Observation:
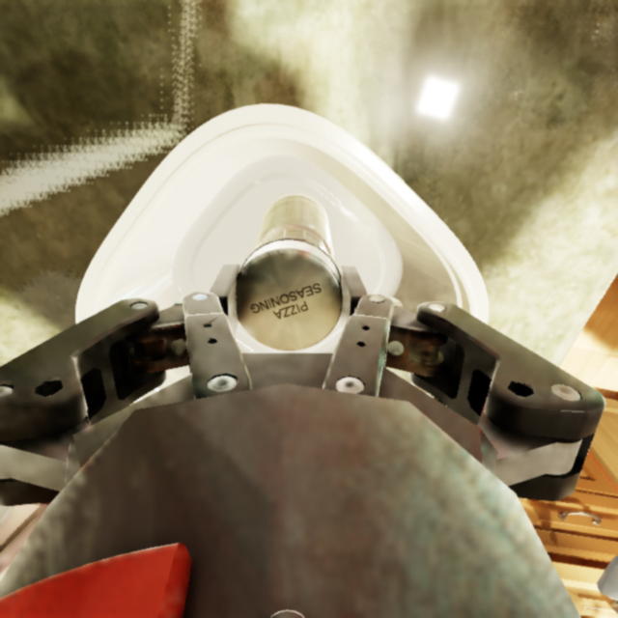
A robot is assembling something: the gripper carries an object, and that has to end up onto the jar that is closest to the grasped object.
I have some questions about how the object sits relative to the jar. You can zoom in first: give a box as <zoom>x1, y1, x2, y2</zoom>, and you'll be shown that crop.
<zoom>150, 160, 340, 350</zoom>
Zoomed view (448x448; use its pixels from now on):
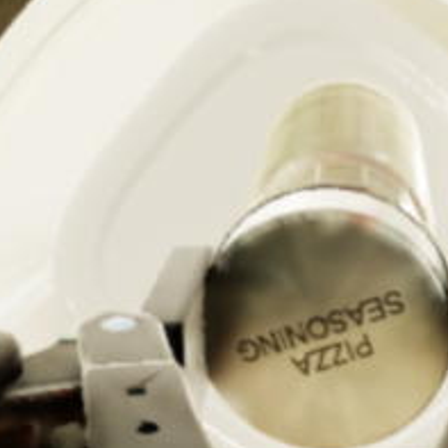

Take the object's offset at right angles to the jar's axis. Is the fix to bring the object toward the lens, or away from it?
Away from the lens, 2.4 mm.

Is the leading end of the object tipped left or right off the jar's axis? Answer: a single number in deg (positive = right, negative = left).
+2

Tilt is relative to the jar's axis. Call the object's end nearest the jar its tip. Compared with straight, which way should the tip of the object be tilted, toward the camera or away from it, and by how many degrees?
Toward the camera, 5°

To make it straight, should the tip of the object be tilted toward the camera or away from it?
The tip should be tilted 5° toward the camera.
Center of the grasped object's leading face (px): [330, 307]
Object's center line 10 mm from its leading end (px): [326, 326]
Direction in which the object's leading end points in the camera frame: [0.02, -0.38, 0.93]
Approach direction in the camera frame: [-0.01, -0.46, 0.89]
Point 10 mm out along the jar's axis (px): [334, 286]
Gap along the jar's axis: 24.5 mm
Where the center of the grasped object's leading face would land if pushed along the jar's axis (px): [334, 255]
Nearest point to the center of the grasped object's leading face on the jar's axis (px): [332, 319]
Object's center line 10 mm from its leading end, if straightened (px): [328, 332]
